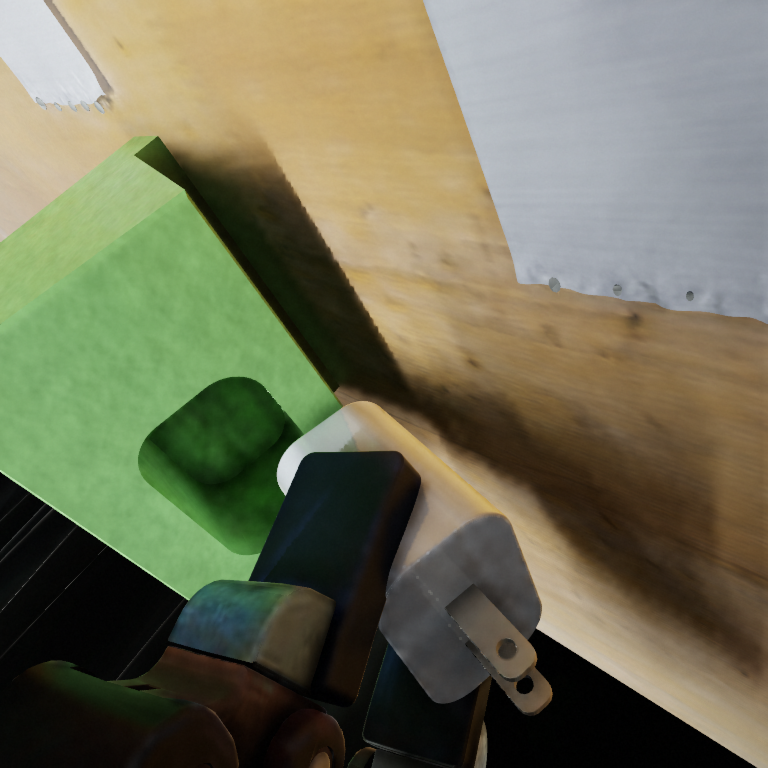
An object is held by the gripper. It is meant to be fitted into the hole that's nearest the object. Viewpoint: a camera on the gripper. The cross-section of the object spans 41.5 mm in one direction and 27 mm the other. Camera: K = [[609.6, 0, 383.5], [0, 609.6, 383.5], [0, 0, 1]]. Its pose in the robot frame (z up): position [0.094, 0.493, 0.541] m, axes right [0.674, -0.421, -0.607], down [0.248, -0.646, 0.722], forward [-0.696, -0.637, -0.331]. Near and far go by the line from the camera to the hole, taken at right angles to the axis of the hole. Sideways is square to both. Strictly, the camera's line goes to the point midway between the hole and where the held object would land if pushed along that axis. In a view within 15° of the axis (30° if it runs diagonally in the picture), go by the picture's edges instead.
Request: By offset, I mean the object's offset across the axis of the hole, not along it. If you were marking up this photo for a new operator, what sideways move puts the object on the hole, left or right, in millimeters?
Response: Left, 16.4 mm
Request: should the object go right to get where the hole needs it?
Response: no
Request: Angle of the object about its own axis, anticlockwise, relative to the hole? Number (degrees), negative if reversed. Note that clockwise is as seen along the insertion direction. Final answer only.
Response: -6
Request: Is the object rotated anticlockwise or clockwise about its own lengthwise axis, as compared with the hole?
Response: clockwise
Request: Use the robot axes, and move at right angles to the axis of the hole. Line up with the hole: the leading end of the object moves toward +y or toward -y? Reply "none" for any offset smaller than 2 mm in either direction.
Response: +y
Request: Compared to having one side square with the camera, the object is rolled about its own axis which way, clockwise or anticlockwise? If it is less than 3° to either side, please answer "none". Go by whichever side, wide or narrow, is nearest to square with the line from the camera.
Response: clockwise
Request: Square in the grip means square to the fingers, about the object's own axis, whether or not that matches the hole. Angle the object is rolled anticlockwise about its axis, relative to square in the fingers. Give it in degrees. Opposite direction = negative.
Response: -9
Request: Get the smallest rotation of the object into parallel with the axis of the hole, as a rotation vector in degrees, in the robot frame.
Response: [0, 0, -1]
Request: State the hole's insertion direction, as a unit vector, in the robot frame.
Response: [-0.97, 0.00, -0.24]
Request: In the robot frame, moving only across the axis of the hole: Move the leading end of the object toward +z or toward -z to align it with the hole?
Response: +z
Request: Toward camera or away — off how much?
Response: 19.4 mm away from the camera.
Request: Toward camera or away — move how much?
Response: 19.4 mm toward the camera.
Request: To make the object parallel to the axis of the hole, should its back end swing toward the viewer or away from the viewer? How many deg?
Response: 1° away
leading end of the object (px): (356, 486)
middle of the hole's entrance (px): (246, 472)
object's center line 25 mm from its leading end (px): (417, 556)
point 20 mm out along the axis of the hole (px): (284, 532)
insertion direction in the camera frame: [-0.51, -0.42, 0.76]
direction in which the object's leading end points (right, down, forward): [-0.50, -0.40, 0.76]
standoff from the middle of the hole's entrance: 3.3 mm
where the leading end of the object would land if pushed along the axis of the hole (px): (349, 479)
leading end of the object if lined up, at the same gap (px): (251, 481)
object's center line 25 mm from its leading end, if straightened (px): (417, 557)
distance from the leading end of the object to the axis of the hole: 25.5 mm
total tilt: 1°
